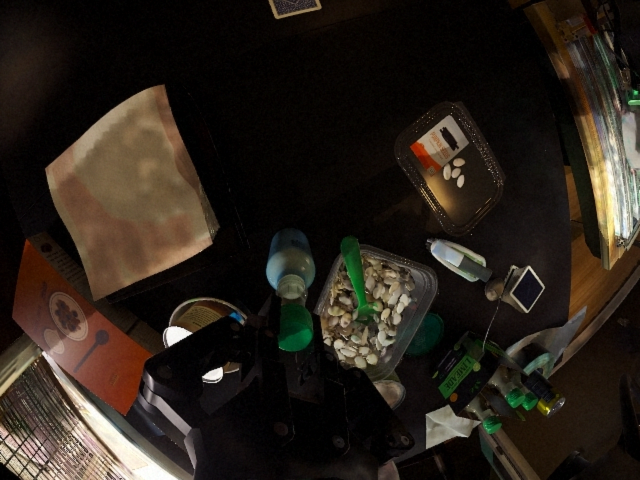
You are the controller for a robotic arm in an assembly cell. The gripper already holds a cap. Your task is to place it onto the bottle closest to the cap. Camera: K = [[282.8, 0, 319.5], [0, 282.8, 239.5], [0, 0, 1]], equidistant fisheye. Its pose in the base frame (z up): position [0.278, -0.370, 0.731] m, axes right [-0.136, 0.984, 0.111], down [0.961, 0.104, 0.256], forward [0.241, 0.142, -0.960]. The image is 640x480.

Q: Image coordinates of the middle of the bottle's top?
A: [292, 303]

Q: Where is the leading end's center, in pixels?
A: [291, 319]

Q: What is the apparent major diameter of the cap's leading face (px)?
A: 38

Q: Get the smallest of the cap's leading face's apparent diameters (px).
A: 31

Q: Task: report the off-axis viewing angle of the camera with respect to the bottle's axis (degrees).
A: 27.8

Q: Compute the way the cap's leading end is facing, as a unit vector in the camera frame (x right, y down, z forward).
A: [-0.11, -0.33, 0.94]

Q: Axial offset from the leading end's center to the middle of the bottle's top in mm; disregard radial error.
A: 29.4 mm

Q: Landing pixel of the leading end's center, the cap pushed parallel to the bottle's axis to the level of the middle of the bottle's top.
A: [291, 299]

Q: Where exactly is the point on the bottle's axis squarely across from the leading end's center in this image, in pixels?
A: [293, 324]

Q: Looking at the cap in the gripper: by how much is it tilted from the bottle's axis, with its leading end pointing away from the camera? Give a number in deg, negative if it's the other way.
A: -4.6

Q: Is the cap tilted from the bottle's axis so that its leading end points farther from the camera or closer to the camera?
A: closer

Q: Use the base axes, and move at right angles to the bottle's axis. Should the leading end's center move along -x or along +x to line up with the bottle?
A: +x

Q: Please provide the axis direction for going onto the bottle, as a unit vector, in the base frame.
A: [0.00, 0.00, -1.00]

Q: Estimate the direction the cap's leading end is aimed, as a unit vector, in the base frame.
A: [-0.08, -0.01, -1.00]

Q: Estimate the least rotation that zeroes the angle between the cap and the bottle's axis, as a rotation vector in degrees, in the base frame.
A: [0, -5, 0]

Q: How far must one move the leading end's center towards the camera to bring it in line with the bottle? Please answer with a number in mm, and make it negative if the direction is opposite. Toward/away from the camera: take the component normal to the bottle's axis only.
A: -4.1

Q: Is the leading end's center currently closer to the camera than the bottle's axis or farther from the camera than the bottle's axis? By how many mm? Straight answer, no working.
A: 4.1 mm closer
